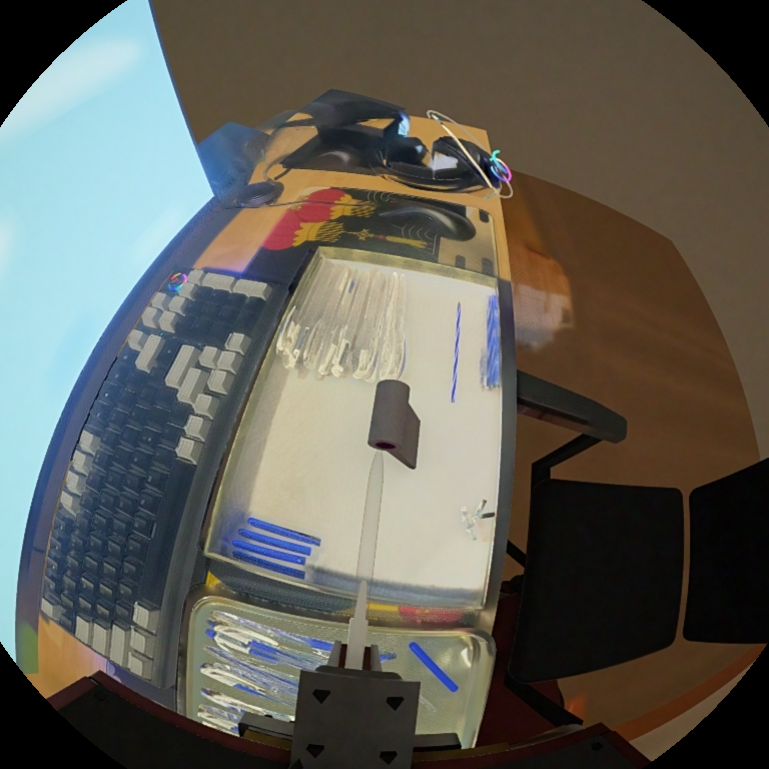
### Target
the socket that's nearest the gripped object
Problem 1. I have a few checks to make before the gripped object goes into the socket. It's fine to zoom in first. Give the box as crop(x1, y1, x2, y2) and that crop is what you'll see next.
crop(320, 400, 430, 510)
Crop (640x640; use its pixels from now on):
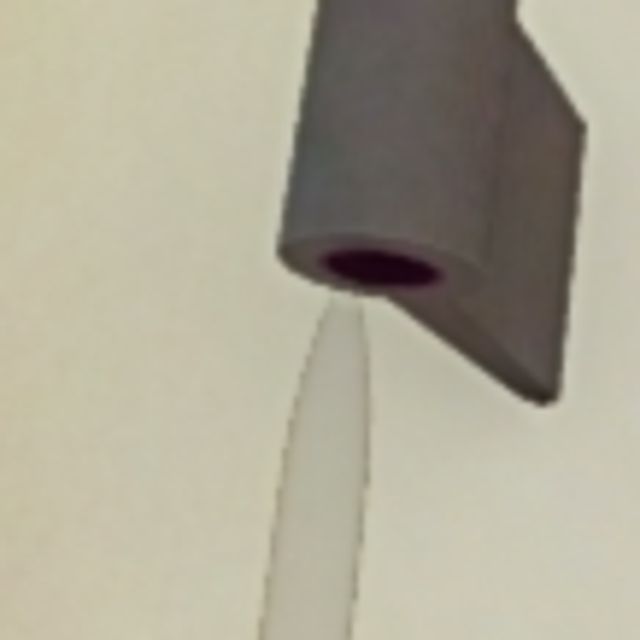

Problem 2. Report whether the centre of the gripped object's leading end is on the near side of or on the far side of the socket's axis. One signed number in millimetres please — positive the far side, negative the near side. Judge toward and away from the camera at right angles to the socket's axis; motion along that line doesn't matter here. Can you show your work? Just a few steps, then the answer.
Leading end at (345, 299), socket at (381, 269)
Gap along the axis ≈ 2.5 mm
Pushed straight in, it lands at (348, 277)
Its miss has a component of 12.8 px to the far side
Scale that way ≈ 2.78 px/mm
Offset = 12.8 / 2.78 = 4.6 mm
=> 4.6

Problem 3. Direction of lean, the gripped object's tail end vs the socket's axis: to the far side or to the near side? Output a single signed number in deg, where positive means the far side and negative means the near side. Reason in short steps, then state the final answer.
If it were straight, the gripped object would be seen about 74° from end-on
It's seen about 63° from end-on
Its tail end leans 74 - 63 = 11° to the near side, so its leading end points to the far side
=> -11

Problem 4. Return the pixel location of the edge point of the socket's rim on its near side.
(384, 252)

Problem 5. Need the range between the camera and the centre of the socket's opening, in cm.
19.4 cm

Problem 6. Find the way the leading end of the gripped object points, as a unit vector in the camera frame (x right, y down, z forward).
[0.10, -0.77, 0.63]

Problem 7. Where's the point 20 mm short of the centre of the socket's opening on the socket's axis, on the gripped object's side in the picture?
(355, 455)

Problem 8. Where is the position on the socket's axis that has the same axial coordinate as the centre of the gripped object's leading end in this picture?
(378, 291)

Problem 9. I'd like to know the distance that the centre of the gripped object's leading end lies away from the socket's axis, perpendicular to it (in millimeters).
5.7
